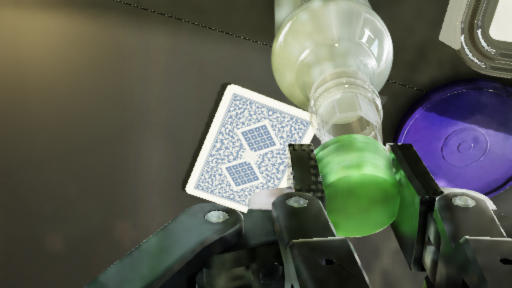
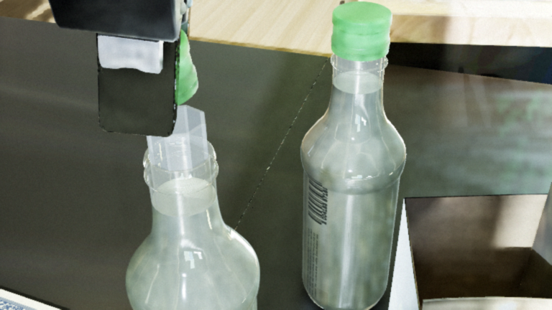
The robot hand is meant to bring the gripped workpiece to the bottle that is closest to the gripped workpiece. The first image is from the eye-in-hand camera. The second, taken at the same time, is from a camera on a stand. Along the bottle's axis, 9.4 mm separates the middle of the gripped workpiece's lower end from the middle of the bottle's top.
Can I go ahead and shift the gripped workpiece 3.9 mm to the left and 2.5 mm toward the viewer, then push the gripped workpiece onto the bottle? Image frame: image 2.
Not yet. That move goes the wrong way. Swing the gripped workpiece's rear end 8° to the right, pivoting on its leading end. Move the gripped workpiece 3.9 mm to the right and 2.5 mm toward the viewer. Then push it straight on.
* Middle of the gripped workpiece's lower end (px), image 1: (348, 166)
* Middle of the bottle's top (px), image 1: (351, 139)
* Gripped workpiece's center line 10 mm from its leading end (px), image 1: (353, 189)
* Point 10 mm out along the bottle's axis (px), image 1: (355, 155)
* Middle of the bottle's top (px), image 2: (175, 120)
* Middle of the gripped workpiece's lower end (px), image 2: (159, 92)
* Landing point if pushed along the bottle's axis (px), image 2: (162, 117)
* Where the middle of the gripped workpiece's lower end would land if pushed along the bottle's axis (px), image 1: (345, 150)
